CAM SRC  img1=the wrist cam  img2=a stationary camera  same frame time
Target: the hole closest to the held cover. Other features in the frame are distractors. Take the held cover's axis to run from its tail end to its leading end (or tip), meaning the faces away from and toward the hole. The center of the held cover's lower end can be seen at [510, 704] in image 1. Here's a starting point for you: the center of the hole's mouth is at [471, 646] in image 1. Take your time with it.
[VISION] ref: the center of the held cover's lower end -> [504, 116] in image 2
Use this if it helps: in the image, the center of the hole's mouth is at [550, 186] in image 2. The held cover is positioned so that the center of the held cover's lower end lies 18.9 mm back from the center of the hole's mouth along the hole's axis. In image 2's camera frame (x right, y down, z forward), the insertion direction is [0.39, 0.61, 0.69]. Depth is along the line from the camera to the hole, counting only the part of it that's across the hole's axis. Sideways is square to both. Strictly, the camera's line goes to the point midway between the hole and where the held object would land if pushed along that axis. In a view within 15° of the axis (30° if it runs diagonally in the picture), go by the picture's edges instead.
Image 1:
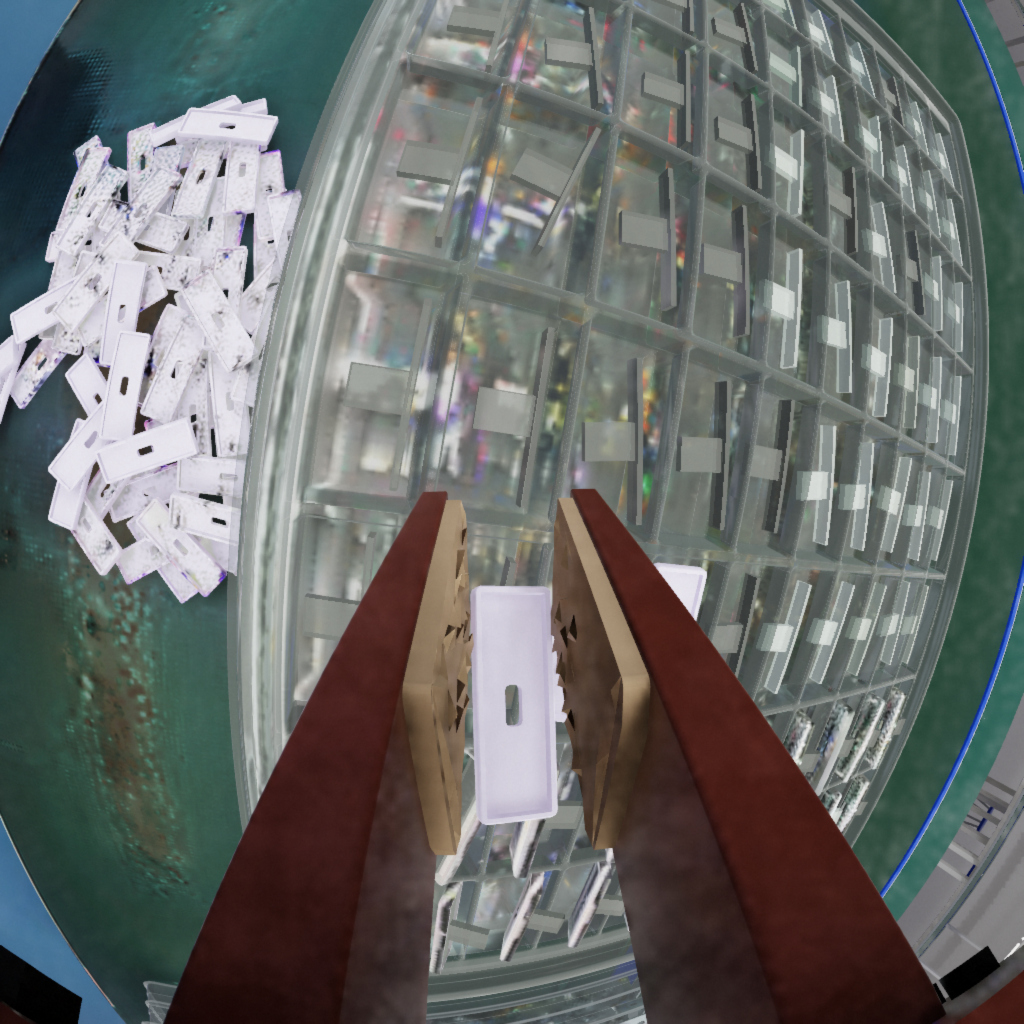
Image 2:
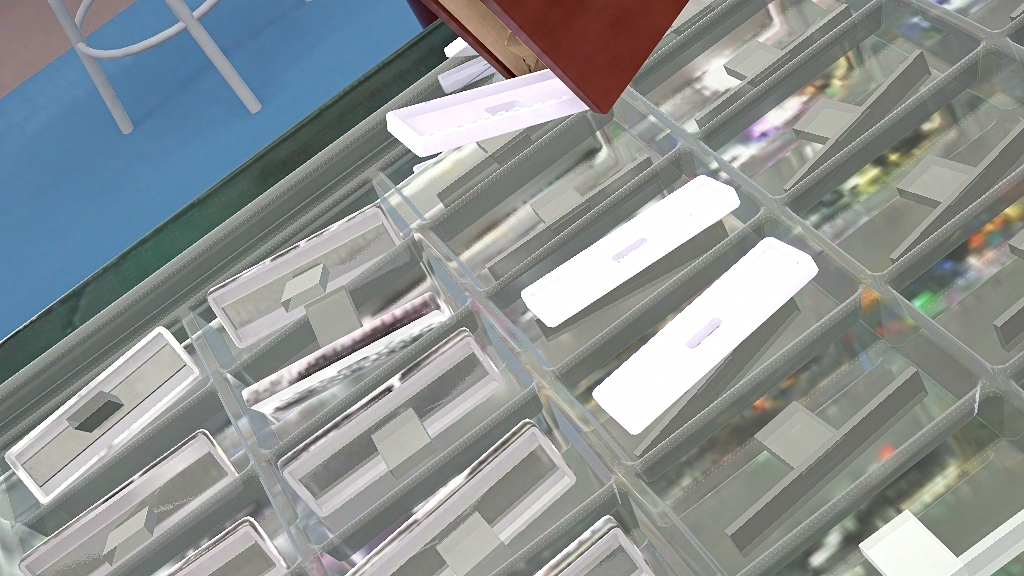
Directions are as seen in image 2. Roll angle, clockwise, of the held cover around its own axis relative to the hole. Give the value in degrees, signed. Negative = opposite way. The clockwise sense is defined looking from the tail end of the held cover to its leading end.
-4
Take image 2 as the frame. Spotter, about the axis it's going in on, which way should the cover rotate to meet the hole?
Clockwise
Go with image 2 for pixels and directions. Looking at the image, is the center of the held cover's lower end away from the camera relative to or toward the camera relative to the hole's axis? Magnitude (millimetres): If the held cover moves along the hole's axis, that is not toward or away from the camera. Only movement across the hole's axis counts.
1.8 mm toward
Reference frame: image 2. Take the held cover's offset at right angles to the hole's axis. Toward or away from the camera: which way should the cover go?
Away from the camera
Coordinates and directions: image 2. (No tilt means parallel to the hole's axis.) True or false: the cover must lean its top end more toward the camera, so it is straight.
True
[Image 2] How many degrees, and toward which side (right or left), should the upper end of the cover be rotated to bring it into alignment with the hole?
24° to the left
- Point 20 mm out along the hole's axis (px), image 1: [504, 701]
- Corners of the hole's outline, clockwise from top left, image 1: [429, 530], [545, 543], [507, 738], [404, 739]
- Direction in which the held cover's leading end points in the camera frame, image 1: [-0.29, 0.28, 0.91]
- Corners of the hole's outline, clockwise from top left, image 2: [427, 228], [614, 90], [680, 142], [481, 291]
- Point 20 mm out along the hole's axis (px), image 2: [503, 102]
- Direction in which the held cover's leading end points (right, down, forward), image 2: [0.04, 0.84, 0.54]
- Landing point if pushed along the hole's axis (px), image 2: [548, 195]
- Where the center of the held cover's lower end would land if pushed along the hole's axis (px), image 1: [478, 653]
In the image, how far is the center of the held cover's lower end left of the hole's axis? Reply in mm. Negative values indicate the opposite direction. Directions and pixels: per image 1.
-0.5
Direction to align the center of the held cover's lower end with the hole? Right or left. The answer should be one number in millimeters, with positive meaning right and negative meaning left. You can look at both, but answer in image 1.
-0.5
